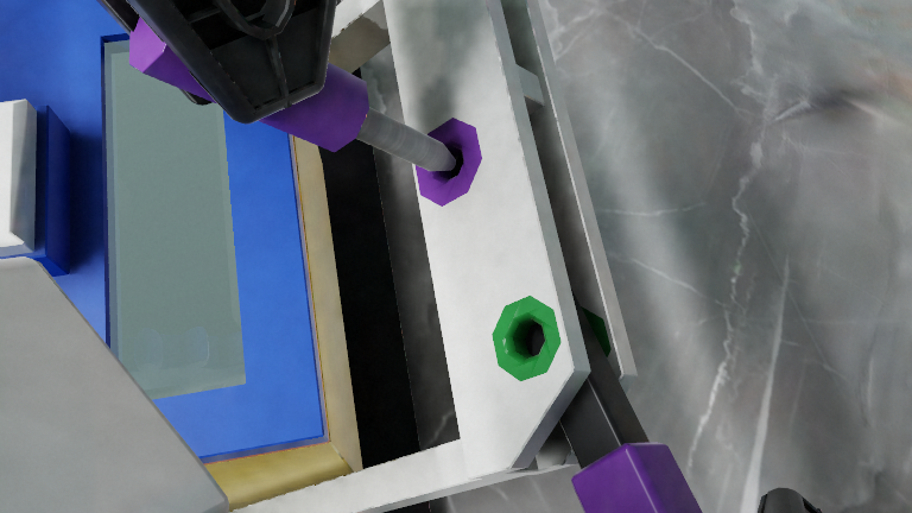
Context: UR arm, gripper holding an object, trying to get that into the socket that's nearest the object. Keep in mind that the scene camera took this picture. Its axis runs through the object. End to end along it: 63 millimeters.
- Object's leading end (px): (451, 164)
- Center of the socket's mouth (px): (447, 161)
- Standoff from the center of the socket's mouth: 1.1 mm
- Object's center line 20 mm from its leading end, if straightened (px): (377, 136)
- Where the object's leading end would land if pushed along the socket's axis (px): (455, 165)

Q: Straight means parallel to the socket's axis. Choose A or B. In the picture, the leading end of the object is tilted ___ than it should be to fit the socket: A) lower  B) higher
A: A

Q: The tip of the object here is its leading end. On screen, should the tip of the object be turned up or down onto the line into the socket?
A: up

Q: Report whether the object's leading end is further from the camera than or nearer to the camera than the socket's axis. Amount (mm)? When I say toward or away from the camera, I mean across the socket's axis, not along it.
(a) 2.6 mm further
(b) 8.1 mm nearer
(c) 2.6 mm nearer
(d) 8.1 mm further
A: c
